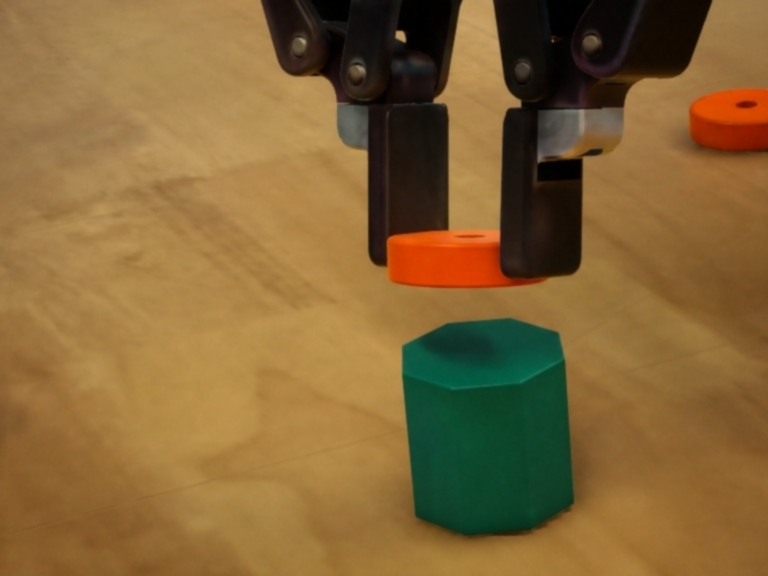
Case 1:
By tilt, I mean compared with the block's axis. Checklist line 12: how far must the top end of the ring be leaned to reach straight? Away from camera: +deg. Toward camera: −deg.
-16°

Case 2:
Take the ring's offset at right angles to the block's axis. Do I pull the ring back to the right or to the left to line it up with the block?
right

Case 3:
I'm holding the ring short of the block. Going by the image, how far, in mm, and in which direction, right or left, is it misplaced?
2 mm, left

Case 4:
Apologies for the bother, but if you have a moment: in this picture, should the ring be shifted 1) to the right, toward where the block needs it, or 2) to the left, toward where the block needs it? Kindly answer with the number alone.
1

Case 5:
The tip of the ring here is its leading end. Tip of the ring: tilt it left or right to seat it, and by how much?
Right by 4°

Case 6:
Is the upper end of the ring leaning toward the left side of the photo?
No

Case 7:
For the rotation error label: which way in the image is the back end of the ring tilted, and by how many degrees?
Right, 4°
